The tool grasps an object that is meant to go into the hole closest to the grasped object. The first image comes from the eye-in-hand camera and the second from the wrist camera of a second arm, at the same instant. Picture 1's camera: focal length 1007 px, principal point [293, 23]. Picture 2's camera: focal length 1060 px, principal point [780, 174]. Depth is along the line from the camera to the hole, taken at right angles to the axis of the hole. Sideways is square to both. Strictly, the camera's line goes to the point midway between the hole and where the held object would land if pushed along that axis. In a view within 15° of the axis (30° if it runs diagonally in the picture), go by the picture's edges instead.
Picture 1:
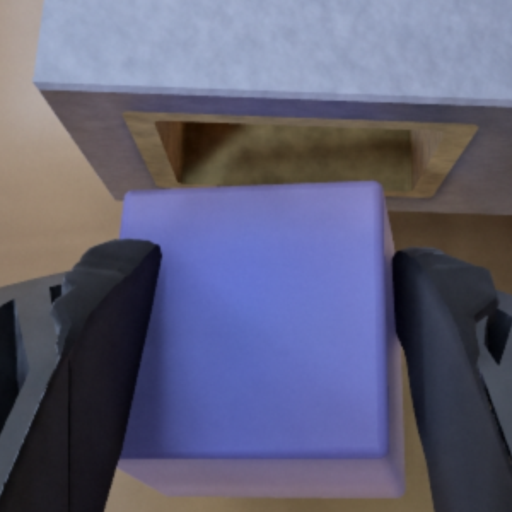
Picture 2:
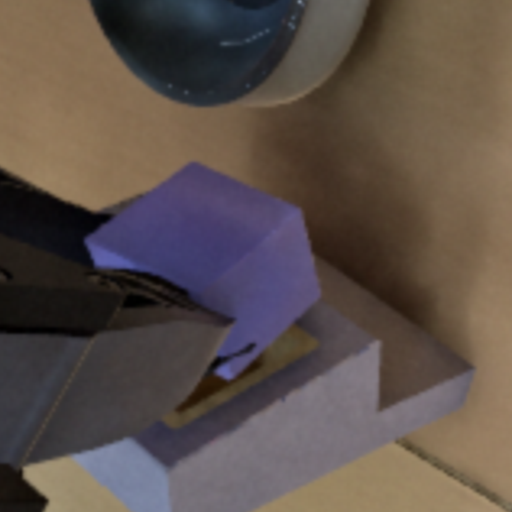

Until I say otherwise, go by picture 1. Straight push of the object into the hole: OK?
No. Tilt the object's rear end 11 deg away from the camera, pivoting on its leading end. Roll it 10 deg clockwise, as seen from its rear end. Move the object 2.9 mm right and 5.5 mm towards the camera. Then slide it straight in.
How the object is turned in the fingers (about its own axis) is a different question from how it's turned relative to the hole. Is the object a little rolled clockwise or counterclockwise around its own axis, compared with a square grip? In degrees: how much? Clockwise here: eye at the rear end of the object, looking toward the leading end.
Counterclockwise, 10 deg
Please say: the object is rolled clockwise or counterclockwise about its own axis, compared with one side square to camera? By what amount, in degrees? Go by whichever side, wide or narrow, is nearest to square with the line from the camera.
Counterclockwise, 11 deg
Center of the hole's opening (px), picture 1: [297, 160]
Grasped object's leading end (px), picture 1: [271, 228]
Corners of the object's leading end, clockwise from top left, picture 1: [122, 187], [382, 177], [398, 263], [182, 269]
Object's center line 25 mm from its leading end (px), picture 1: [263, 443]
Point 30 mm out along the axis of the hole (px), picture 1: [288, 425]
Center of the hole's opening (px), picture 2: [196, 341]
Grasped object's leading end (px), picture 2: [225, 312]
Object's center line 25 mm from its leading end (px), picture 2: [199, 234]
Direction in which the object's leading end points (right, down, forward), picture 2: [-0.14, 0.73, 0.67]
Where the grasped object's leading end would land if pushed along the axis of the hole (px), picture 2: [227, 335]
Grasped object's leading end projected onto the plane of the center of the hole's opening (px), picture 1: [273, 170]
